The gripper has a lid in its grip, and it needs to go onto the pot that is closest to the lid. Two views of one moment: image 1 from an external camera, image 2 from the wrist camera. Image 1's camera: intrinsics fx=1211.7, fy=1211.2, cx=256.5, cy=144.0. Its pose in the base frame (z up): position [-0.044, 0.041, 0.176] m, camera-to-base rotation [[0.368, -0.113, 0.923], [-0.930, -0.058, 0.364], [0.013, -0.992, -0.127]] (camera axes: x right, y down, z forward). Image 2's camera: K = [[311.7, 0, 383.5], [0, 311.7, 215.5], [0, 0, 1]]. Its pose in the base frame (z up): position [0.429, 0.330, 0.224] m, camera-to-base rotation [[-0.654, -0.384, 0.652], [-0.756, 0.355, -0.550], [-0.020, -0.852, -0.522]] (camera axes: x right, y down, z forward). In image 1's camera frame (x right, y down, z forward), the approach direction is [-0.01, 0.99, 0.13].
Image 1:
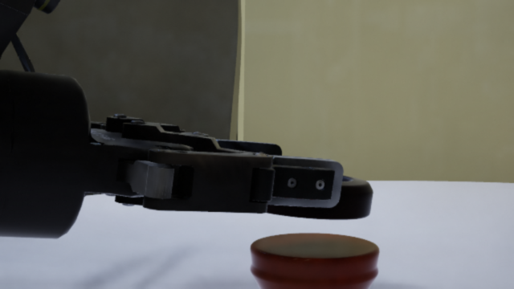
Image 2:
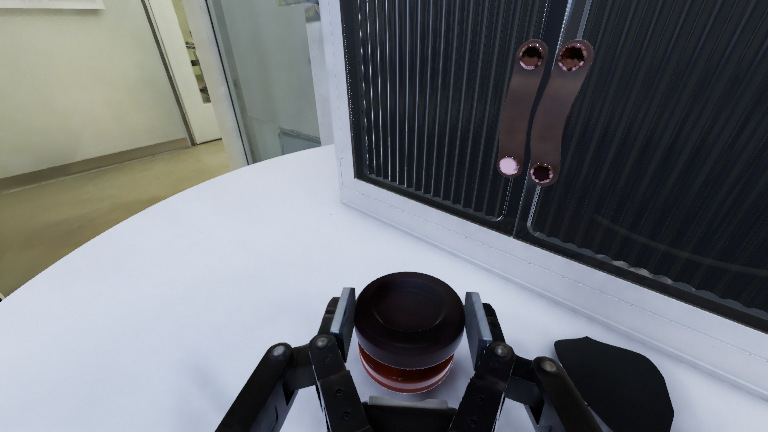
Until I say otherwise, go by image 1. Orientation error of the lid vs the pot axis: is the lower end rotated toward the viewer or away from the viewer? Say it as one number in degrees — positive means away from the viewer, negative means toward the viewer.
-2.8

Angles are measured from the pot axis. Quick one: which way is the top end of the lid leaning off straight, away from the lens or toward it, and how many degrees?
Away from the lens, 2.8°

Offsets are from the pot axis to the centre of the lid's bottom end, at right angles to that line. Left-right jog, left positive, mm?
-5.8 mm

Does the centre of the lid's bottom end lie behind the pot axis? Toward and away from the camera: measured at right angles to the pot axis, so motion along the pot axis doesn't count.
No

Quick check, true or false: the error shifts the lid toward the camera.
True

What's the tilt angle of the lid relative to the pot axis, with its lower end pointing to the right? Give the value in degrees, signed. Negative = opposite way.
-4.1

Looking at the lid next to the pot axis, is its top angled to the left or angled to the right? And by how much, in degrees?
4.1° right

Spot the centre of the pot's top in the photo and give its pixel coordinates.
(314,244)

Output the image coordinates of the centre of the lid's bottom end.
(303,209)

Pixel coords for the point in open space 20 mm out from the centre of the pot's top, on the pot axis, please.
(315,205)

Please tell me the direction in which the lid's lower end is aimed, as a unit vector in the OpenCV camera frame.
[-0.09, 0.99, 0.08]

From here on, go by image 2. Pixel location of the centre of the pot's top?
(406,333)

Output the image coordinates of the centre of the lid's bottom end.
(408,323)

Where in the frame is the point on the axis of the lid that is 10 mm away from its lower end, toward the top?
(408,310)

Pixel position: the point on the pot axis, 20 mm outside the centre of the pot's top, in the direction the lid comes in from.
(406,312)

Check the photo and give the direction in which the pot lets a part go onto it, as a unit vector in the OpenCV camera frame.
[0.02, 0.85, 0.52]

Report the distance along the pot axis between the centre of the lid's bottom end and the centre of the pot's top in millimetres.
18.7 mm

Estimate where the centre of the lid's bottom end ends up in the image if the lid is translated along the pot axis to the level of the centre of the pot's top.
(407,342)

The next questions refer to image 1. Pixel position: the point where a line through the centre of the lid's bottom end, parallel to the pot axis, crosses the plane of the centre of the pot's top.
(303,246)

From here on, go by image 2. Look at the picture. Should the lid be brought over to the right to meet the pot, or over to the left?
left

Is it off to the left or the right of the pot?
right
